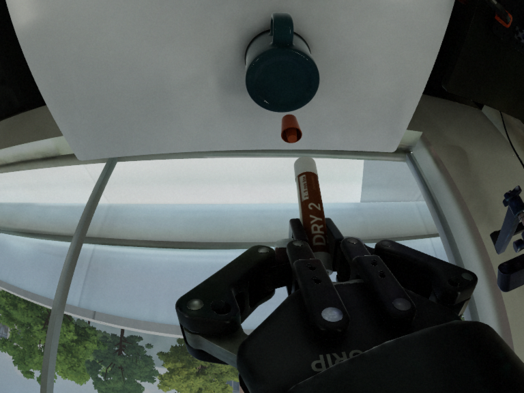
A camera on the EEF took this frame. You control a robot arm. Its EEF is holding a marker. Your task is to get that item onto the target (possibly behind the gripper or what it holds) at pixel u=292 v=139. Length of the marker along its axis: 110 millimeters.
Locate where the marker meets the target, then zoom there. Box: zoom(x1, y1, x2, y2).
zoom(260, 110, 360, 210)
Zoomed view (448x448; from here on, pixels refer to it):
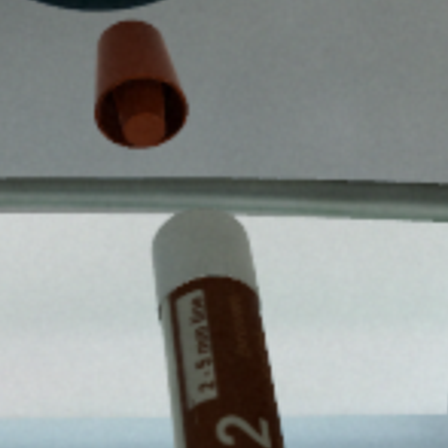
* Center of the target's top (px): [144, 130]
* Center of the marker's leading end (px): [199, 241]
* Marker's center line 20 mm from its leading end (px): [212, 325]
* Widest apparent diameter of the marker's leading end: 98 px
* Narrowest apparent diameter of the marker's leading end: 69 px
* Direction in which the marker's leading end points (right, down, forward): [0.00, -0.79, 0.61]
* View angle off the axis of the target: 40°
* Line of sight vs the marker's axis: 45°
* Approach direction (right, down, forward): [-0.02, -0.79, 0.61]
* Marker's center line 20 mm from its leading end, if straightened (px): [214, 326]
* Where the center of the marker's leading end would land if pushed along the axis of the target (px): [179, 139]

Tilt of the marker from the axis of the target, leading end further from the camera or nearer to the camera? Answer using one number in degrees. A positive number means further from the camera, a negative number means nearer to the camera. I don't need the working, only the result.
1

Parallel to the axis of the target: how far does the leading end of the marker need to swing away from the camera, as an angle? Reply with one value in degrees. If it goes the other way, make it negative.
-1

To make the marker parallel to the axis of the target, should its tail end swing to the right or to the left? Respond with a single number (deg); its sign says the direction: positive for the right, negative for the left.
1

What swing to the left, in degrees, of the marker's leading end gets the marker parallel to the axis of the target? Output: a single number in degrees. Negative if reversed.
1

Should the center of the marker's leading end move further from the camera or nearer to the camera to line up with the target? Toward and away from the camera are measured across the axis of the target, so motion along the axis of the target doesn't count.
Nearer

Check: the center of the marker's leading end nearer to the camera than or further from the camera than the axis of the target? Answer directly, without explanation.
Further

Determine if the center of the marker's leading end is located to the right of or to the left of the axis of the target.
Right

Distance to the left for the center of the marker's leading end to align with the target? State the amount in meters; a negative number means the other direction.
0.0065
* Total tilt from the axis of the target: 1°
